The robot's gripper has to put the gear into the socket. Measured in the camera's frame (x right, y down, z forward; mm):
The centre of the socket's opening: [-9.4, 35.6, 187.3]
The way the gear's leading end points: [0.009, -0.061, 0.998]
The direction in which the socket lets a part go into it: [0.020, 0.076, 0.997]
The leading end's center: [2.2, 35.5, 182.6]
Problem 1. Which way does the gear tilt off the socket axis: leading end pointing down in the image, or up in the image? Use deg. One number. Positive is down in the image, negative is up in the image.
-8
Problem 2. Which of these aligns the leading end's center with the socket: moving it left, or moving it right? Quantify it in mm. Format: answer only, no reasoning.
Left, 11.7 mm
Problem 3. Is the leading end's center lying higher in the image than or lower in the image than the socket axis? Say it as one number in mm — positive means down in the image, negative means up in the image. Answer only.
0.3
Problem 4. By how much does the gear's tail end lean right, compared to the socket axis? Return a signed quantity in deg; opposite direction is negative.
1
